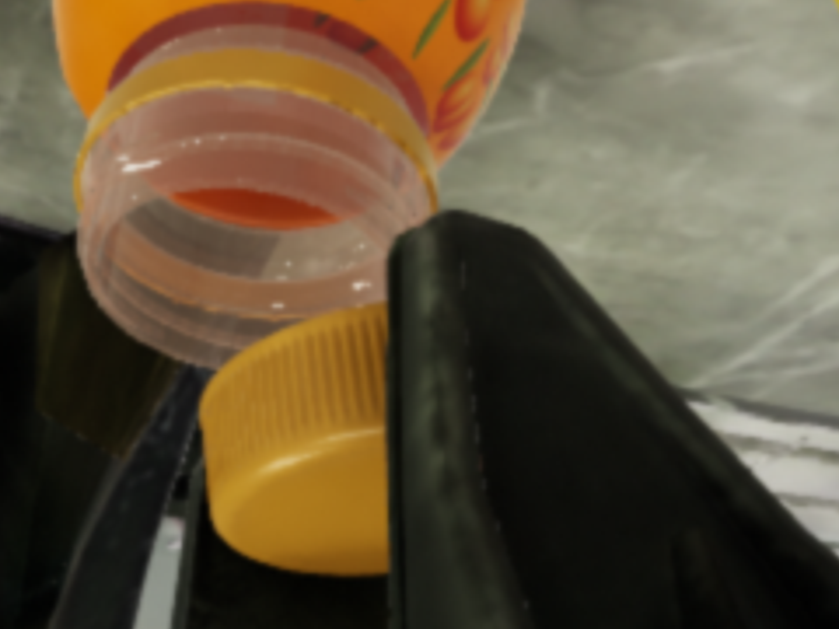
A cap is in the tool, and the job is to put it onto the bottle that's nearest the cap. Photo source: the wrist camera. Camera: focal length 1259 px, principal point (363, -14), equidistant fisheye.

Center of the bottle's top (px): (244, 287)
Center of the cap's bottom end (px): (397, 397)
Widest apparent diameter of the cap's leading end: 392 px
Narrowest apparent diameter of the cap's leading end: 173 px
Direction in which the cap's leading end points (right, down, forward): [-0.13, -0.70, 0.70]
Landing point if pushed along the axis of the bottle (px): (399, 324)
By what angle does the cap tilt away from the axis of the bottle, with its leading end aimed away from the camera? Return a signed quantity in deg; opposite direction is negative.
-4.5
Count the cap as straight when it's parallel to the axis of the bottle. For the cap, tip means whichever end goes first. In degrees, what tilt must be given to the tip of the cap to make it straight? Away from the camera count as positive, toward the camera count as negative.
+4.5°
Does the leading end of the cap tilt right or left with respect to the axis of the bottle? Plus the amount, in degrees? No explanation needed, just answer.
Left, 10.2°
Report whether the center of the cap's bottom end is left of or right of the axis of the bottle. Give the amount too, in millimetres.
Right, 16.6 mm
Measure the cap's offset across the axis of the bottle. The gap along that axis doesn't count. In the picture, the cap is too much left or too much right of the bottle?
Too much right
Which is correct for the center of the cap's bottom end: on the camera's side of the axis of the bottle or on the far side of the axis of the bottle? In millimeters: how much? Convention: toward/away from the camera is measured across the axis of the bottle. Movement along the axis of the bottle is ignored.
Far side, 4.4 mm
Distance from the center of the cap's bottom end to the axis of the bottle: 17.2 mm
